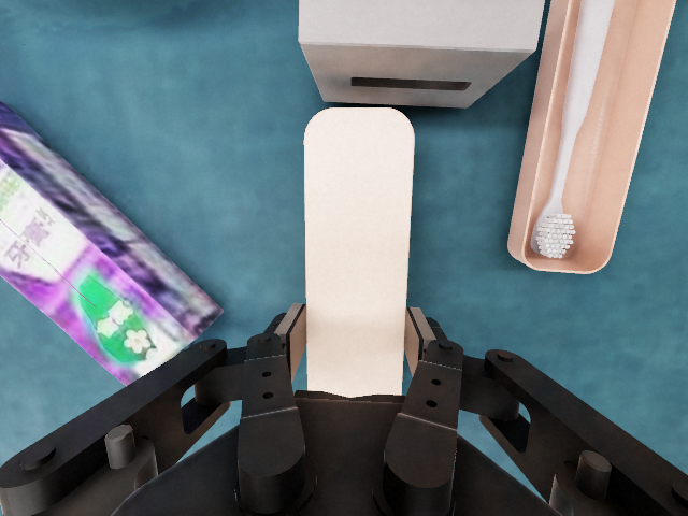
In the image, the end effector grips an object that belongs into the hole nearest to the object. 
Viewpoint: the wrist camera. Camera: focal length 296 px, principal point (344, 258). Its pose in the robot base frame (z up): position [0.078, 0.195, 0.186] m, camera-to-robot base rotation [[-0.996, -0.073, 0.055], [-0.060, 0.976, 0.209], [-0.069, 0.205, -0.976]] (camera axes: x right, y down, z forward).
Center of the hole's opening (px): (408, 84)
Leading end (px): (359, 109)
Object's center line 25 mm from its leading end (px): (358, 166)
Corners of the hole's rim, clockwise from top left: (350, 76), (473, 82), (464, 90), (351, 86)
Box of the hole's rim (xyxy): [350, 76, 473, 90]
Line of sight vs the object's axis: 74°
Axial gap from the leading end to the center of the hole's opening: 13 mm
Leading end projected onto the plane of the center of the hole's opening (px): (361, 76)
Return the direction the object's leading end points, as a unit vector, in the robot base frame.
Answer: [0.05, -1.00, -0.02]
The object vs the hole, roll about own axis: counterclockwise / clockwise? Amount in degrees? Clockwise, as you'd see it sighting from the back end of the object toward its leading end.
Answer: 0°
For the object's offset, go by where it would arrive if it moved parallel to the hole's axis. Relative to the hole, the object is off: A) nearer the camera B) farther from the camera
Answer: A
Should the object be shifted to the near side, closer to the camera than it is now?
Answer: No
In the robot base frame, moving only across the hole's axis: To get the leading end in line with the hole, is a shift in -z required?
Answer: Yes
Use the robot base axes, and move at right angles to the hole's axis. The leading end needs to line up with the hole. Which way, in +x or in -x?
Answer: -x
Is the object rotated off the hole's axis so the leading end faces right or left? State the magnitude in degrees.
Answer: 3° left
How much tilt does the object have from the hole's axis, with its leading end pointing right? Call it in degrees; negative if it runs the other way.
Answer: -3
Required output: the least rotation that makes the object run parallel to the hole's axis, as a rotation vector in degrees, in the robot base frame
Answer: [-1, 0, -3]
